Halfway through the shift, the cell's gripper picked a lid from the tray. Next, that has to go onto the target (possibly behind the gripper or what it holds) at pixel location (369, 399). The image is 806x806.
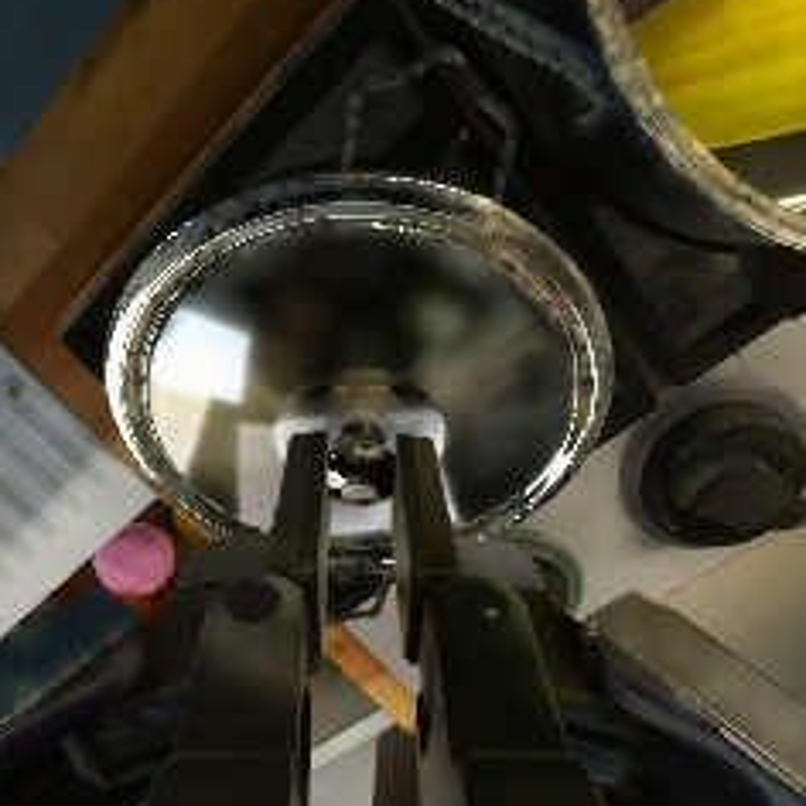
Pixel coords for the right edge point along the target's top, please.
x=578, y=404
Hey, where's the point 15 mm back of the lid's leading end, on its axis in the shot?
x=358, y=479
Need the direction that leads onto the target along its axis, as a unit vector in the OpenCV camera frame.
[0.09, -0.40, 0.91]
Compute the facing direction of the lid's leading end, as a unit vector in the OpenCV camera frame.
[-0.01, -0.77, 0.64]
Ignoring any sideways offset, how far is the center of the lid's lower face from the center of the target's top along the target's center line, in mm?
Hard to tell from nearly end-on: probably 20 to 35 mm. A look from the side would settle it.
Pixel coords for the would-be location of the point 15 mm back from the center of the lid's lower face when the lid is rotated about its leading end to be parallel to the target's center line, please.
x=350, y=448
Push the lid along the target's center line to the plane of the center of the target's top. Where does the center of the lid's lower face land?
x=369, y=398
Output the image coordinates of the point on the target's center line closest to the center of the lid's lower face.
x=359, y=426
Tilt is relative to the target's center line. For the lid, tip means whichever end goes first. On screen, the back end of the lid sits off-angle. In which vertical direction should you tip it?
Up
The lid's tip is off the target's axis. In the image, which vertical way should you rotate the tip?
Down
